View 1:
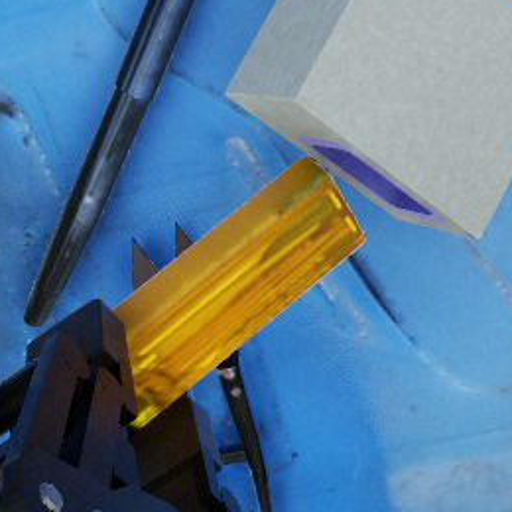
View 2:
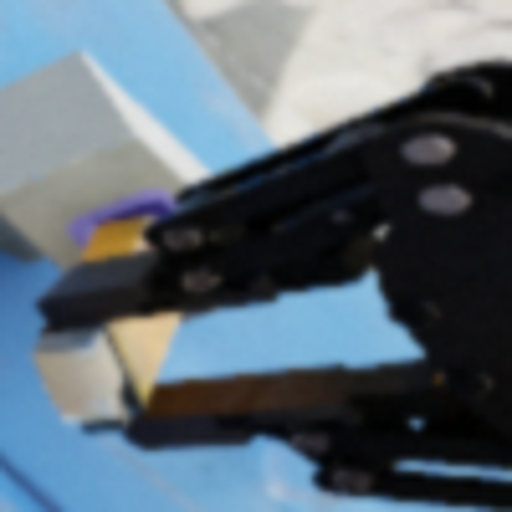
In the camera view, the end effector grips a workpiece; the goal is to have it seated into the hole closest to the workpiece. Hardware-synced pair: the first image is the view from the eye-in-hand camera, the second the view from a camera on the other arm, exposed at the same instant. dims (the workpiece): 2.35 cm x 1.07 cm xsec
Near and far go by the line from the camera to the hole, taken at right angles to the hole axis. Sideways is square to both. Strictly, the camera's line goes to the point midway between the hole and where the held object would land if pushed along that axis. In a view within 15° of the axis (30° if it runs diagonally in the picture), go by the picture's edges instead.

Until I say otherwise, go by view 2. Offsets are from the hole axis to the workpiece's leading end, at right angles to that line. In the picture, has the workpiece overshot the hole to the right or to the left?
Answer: It has overshot to the left.
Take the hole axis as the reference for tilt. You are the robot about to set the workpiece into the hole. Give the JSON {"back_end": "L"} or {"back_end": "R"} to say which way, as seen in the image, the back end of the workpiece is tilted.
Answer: {"back_end": "L"}
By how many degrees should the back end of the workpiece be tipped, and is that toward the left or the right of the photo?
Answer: 13.8°, toward the right.
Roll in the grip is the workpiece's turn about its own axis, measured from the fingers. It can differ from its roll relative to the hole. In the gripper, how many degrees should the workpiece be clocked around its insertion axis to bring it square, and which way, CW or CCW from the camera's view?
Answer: 7.6° CCW
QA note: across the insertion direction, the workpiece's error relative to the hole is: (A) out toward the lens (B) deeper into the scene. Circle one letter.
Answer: A
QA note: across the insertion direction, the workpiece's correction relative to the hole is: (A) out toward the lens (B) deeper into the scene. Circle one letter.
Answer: B
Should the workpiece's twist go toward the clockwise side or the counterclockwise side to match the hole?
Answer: counterclockwise
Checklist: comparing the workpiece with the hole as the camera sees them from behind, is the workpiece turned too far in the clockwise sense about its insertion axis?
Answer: Yes
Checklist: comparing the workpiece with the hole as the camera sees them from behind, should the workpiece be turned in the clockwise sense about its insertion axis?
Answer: No
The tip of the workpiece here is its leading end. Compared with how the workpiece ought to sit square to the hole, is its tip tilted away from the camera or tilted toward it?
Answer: Away from the camera
